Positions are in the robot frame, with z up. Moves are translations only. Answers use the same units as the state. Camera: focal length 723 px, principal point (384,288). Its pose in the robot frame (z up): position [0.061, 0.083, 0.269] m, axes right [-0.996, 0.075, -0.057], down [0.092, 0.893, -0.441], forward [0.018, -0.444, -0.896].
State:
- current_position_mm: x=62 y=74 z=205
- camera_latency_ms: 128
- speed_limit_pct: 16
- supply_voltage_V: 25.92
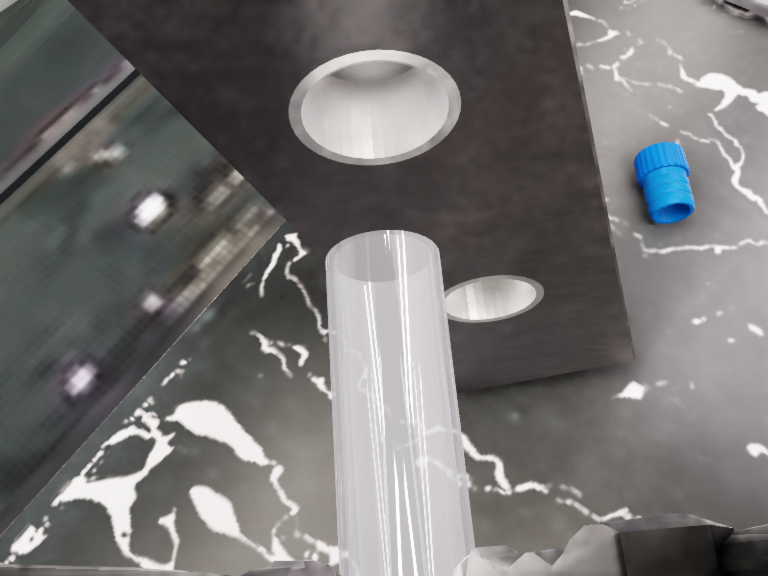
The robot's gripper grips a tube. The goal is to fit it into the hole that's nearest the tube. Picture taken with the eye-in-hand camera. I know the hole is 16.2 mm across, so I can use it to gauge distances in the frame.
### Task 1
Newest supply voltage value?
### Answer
25.92 V
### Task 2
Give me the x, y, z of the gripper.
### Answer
x=62 y=74 z=205
